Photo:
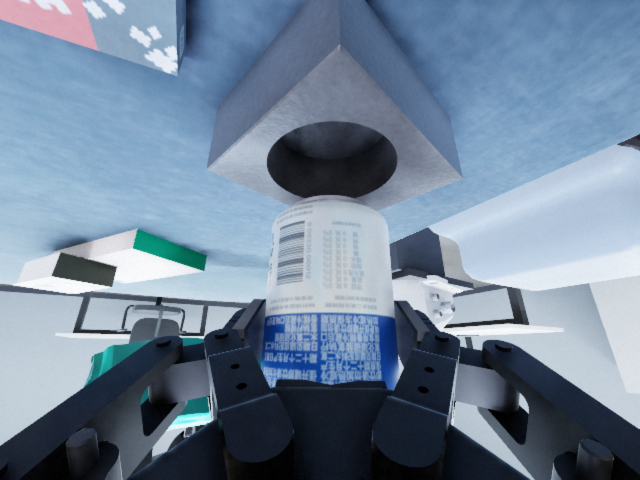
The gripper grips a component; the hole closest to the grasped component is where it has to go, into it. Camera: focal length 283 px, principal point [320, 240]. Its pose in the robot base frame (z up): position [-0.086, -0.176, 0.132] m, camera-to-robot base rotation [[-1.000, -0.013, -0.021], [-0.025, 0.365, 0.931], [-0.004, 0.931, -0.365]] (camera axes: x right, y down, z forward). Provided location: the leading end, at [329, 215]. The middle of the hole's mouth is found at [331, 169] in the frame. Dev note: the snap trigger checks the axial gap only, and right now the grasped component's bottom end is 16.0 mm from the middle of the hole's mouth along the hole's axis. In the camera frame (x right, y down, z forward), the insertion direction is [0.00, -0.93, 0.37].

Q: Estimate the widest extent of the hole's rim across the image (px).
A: 130 px
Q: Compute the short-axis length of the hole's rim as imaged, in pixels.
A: 79 px
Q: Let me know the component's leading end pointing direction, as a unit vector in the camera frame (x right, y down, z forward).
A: [0.01, -0.94, 0.35]
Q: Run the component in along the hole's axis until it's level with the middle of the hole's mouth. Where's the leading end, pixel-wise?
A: [329, 191]
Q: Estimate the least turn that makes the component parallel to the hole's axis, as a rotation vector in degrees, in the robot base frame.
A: [1, 0, 0]
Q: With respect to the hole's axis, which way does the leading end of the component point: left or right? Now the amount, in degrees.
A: 0°
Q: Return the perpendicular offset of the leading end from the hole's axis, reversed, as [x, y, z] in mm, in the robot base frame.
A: [0.0, -21.7, 0.0]
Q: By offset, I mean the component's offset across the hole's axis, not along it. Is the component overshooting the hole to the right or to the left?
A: left
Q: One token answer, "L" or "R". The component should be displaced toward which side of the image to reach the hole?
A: R
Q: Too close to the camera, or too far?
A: Too far.
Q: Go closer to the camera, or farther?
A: Closer.
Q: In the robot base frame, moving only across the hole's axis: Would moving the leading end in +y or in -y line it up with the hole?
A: -y
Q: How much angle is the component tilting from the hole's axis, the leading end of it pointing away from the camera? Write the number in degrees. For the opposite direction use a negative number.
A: -1
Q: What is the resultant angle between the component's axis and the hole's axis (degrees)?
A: 1°
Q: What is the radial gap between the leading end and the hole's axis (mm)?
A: 21.7 mm
